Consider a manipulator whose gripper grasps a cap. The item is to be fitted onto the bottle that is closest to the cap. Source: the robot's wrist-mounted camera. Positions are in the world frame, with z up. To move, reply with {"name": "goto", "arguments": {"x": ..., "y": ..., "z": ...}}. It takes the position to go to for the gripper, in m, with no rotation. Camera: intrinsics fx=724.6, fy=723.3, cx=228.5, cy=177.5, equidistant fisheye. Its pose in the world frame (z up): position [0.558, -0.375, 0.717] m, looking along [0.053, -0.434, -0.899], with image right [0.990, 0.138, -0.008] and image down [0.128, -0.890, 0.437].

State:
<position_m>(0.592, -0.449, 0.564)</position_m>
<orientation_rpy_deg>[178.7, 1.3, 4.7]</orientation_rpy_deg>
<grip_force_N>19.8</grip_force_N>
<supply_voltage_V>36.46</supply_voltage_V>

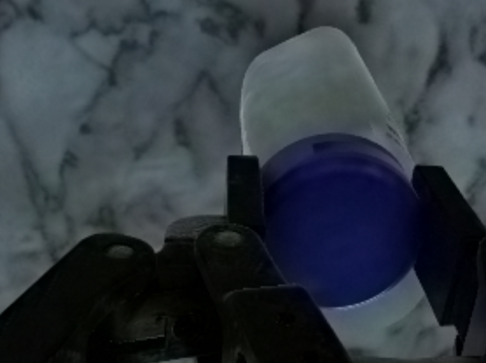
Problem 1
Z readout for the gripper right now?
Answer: 0.564
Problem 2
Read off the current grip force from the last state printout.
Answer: 19.8 N
